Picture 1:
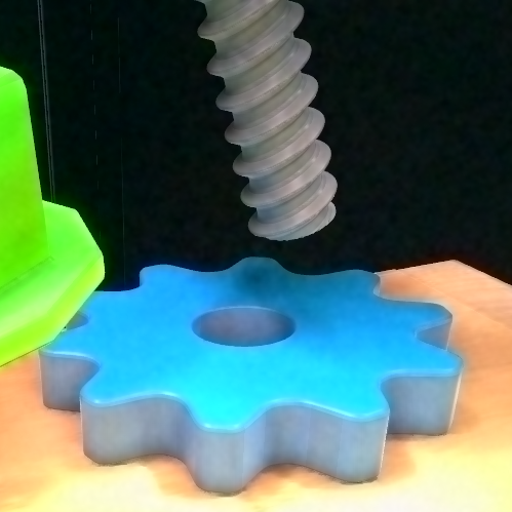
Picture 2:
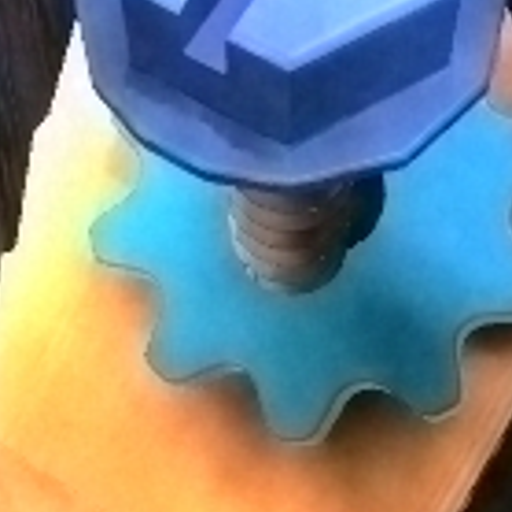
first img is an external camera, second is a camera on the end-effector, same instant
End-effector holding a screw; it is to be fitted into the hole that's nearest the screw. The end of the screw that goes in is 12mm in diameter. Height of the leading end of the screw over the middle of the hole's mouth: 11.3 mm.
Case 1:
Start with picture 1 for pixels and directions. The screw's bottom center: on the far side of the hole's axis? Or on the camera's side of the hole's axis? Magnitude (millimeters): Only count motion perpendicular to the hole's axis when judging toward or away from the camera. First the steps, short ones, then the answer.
Picture 1: bottom at (292, 224), hole at (243, 324)
Picture 2: bottom at (293, 249), hole at (325, 194)
Let g be the gap along the axis, d the offset away from picture 1's camera, and s the offset to the right in picture 1
s ≈ 5.5 mm
In picture 1 it looks 12.6 mm out along the axis: 0.92 g + 0.39 d - 0.01 s = 12.6
In picture 2 it looks -2.5 mm out along the axis: 0.23 g - 0.97 d + 0.08 s = -2.5
Solving: g = 11.3 mm, d = 5.7 mm
Final answer: 5.7 mm to the far side
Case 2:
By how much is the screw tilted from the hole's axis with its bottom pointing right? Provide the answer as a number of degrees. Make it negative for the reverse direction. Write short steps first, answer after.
Bottom at (292, 224)
20 mm back along its center line: (256, 65)
If it were straight, that would be at (305, 50)
The difference has a component of 48.6 px left
At about 8.97 px/mm, that's 48.6 / 8.97 = 5.4 mm
Its upper end leans asin(5.4 / 20) = 16° that way, so its bottom points right
Final answer: +16
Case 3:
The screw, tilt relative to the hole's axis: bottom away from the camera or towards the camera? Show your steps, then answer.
If it were straight, the screw would be seen about 73° from end-on
It's seen about 65° from end-on
Its upper end leans 73 - 65 = 8° towards the camera, so its bottom points away from the camera
Final answer: Away
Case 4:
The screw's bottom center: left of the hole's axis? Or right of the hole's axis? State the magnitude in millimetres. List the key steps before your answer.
Bottom at (292, 224), hole at (243, 324)
Gap along the axis ≈ 11.3 mm
Pushed straight in, it lands at (286, 308)
Its miss has a component of 42.2 px right
Scale that way ≈ 7.73 px/mm
Offset = 42.2 / 7.73 = 5.5 mm
Final answer: 5.5 mm right
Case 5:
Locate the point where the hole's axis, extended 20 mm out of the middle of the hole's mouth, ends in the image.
(250, 165)
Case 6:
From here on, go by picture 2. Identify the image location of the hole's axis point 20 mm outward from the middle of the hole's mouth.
(297, 157)
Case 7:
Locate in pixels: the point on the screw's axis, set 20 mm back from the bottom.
(294, 159)
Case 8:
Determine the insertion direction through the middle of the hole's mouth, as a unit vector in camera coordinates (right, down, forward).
[0.20, 0.31, 0.93]
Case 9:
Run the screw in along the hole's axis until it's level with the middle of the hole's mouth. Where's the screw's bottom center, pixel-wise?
(309, 264)
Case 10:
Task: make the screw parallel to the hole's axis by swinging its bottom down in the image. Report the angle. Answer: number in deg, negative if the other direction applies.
-15
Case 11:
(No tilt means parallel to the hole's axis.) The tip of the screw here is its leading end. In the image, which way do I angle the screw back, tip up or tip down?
Tip up
